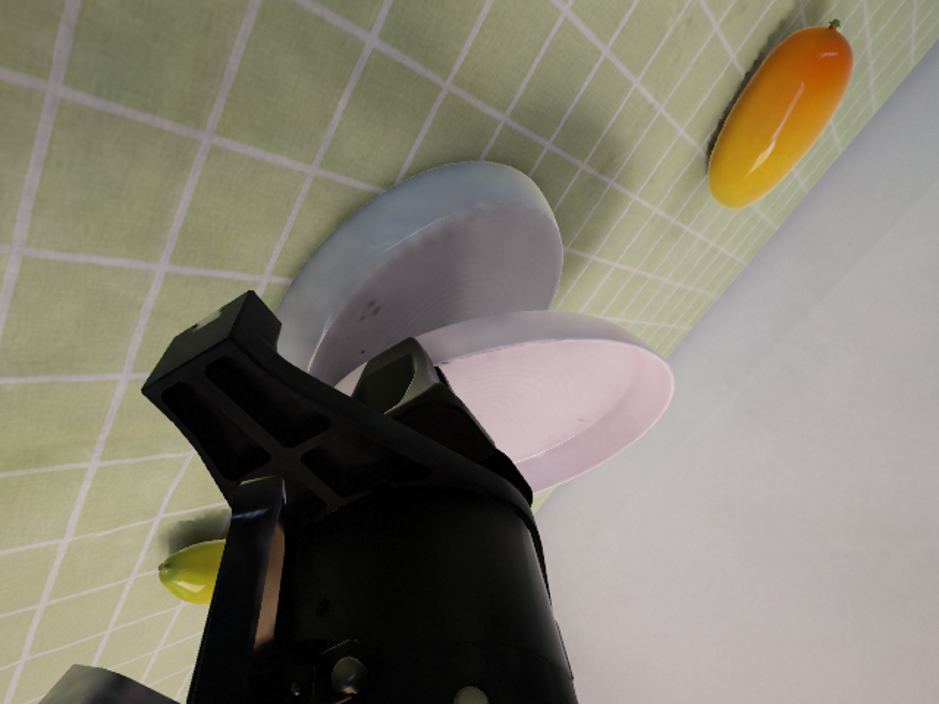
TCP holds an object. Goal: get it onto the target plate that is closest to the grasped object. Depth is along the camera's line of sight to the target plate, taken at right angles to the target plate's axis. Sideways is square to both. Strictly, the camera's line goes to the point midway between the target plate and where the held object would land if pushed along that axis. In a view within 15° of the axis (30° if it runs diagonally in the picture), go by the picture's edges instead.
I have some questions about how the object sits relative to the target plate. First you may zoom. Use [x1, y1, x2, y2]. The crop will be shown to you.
[130, 120, 660, 650]
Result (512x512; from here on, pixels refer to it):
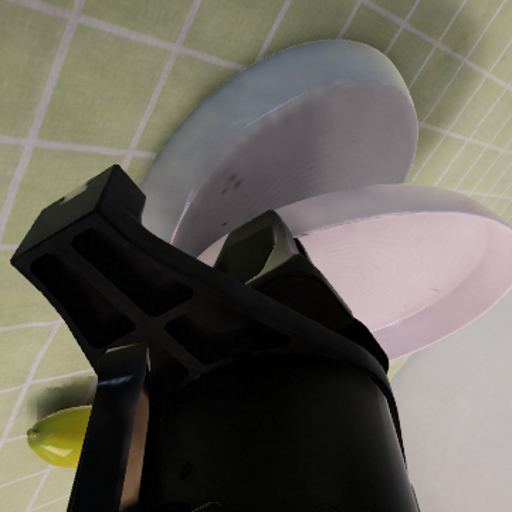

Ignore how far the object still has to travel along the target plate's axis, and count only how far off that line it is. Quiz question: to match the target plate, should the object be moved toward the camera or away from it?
Toward it

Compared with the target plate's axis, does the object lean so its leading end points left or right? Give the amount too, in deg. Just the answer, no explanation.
24 degrees right

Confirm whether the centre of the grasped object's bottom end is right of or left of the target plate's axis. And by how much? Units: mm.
11 mm left

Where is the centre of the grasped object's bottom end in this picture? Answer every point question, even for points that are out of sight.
[337, 281]

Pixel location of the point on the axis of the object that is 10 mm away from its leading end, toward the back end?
[342, 298]

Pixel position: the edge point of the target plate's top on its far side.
[347, 263]

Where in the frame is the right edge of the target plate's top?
[417, 115]

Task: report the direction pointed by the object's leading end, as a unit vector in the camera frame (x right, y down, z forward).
[-0.24, -0.82, 0.52]

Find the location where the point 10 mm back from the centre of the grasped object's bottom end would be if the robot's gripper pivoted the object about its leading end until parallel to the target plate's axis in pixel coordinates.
[349, 294]

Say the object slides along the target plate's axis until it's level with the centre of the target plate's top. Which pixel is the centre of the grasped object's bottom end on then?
[296, 236]
